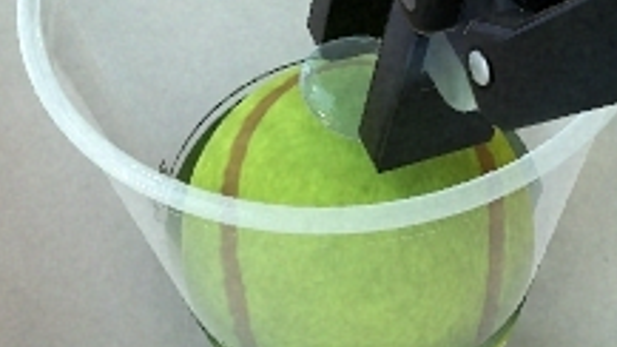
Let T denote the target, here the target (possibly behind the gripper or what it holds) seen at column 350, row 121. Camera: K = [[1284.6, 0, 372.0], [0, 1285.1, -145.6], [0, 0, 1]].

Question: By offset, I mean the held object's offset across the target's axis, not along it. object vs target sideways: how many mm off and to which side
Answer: 1.5 mm, right
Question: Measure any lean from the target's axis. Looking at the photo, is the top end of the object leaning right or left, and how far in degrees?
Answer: Right, 17°
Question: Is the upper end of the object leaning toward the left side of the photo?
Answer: No
